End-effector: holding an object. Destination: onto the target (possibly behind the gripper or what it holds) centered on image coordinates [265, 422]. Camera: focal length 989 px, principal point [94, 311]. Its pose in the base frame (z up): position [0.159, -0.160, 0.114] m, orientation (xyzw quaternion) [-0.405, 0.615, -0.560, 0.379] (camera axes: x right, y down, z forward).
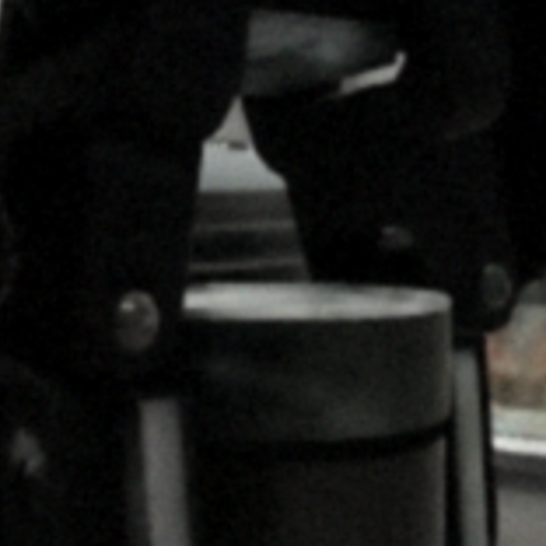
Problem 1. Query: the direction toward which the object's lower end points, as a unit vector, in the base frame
[0.00, 0.00, -1.00]
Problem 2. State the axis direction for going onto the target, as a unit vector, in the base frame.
[0.00, 0.00, -1.00]
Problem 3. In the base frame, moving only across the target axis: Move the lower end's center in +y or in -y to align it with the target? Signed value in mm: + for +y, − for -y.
0.4
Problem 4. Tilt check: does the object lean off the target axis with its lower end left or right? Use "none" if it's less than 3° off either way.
none
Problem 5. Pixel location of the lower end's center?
[267, 403]
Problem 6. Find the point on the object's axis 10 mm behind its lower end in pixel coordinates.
[268, 319]
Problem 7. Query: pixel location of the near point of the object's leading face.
[268, 440]
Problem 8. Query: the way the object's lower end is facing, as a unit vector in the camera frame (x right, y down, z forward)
[0.01, 1.00, 0.08]
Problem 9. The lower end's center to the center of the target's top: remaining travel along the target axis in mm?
2.2 mm
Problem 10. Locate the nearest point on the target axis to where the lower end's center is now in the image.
[266, 403]
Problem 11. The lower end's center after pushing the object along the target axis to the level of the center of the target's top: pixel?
[267, 421]
